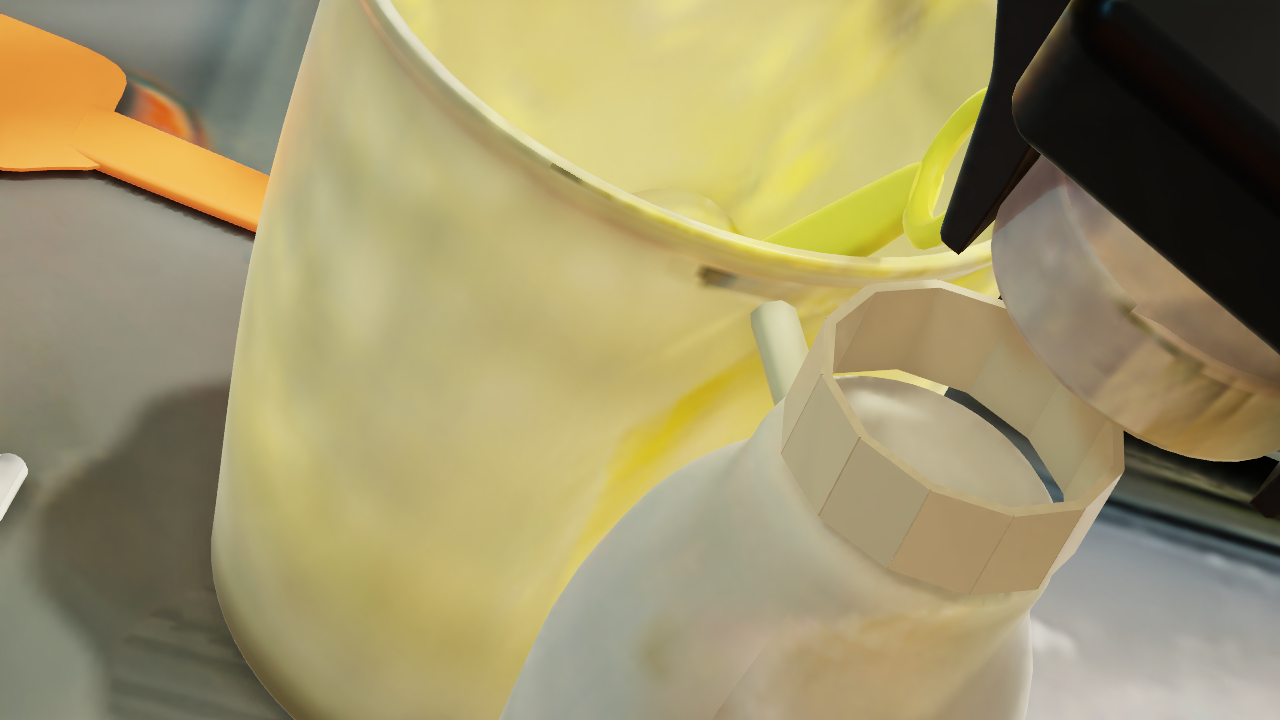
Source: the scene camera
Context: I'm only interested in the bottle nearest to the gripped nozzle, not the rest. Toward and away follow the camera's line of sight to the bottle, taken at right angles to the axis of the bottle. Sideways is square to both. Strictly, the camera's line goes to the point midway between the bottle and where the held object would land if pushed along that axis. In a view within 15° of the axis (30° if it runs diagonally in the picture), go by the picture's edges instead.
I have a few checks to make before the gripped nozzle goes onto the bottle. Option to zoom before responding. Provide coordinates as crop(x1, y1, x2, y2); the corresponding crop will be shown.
crop(590, 0, 1280, 690)
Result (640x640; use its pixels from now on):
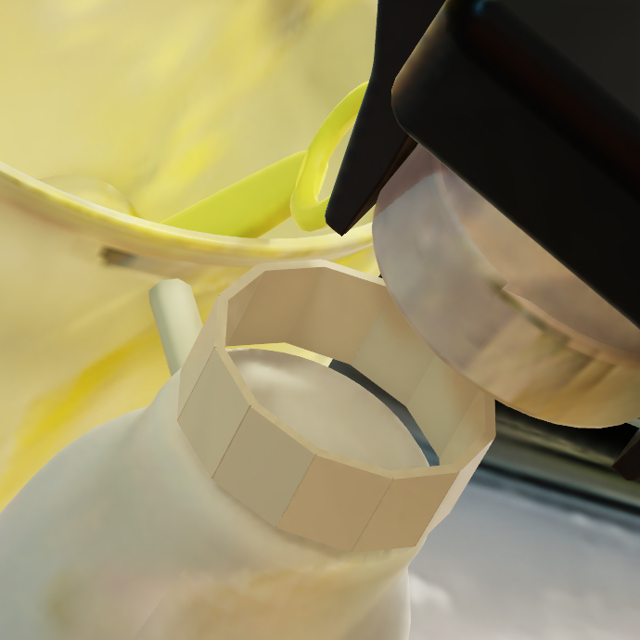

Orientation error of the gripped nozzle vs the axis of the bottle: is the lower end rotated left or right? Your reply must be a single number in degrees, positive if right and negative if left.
-7

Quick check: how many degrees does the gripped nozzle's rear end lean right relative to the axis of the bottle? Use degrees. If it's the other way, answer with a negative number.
7

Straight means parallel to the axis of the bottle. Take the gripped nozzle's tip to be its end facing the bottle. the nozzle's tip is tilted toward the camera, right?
no

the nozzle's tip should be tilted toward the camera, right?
yes

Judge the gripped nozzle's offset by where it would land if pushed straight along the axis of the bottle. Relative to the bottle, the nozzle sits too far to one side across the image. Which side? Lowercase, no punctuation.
right

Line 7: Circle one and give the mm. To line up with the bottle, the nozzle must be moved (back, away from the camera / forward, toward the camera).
Forward, toward the camera, 11.2 mm

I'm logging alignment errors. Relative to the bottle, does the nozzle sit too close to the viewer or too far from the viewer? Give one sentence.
It sits too far from the viewer.
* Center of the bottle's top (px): (356, 365)
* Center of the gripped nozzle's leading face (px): (522, 291)
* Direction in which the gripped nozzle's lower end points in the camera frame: [-0.38, 0.57, 0.73]
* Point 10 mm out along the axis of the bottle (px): (386, 310)
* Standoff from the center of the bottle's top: 0.0146 m
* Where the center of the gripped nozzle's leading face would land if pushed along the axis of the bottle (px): (475, 372)
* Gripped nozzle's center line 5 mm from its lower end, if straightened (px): (538, 263)
